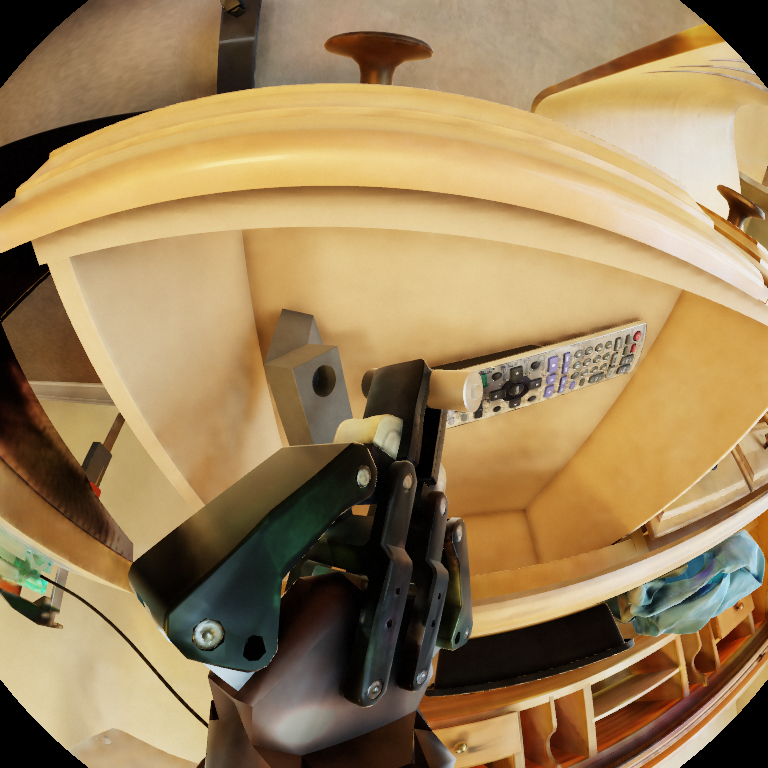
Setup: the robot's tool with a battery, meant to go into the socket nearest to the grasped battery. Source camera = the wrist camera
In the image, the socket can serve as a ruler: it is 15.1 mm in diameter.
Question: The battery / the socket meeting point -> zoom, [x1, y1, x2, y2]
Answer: [240, 210, 510, 480]
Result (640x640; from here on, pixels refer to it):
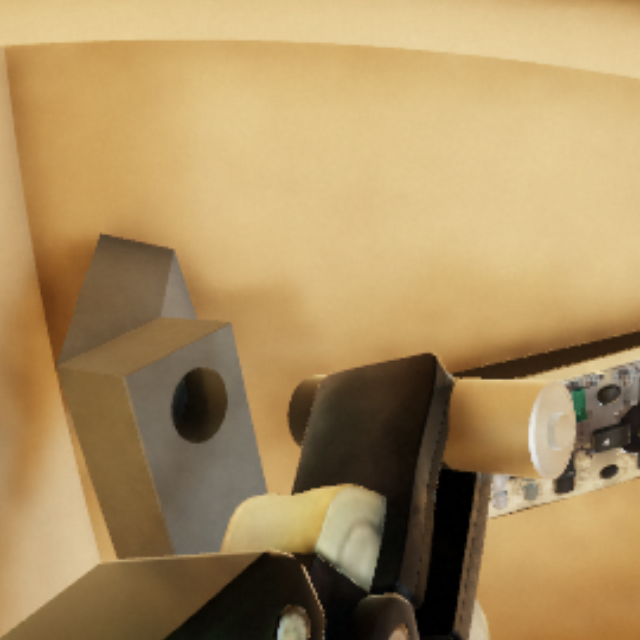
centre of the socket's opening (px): [200, 405]
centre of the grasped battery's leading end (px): [315, 414]
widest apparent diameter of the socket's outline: 77 px
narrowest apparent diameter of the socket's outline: 55 px
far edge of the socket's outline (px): [227, 409]
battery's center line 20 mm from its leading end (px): [402, 420]
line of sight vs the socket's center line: 44°
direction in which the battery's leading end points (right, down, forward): [-0.73, -0.05, 0.68]
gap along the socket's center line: 25.9 mm
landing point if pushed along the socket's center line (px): [213, 397]

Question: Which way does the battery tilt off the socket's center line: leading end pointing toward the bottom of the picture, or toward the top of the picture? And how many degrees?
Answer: 4° down

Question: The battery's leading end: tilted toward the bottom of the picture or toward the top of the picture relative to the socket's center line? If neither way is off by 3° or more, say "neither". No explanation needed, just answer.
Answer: down

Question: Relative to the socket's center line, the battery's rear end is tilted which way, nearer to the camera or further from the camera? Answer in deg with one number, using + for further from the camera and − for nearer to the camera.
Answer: -8

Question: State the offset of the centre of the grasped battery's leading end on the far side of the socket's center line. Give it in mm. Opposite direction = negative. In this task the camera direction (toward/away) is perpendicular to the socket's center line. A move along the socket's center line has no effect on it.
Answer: 3.3

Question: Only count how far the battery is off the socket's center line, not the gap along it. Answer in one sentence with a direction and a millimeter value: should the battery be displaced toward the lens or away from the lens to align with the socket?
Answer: It should be displaced 3.3 mm toward the lens.
